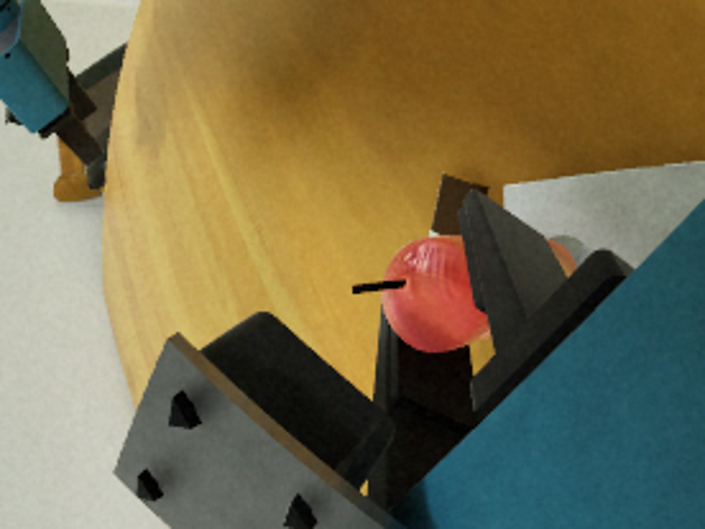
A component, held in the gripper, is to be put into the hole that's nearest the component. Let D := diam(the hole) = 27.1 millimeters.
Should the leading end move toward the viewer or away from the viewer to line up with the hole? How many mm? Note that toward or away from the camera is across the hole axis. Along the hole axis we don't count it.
6 mm toward
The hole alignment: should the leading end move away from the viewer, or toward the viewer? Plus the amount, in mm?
6 mm toward
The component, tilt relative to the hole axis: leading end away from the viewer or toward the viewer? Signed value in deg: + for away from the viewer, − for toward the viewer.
15
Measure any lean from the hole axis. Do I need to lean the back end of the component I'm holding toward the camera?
No.
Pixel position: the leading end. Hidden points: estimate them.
(541, 277)
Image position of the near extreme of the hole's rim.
(597, 272)
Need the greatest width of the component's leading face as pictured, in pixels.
79
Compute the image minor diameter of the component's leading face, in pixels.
73
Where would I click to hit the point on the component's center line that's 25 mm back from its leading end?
(510, 282)
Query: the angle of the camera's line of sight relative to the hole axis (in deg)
34
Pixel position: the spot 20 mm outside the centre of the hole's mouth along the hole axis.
(525, 279)
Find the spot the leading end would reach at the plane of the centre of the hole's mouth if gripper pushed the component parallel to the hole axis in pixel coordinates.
(547, 277)
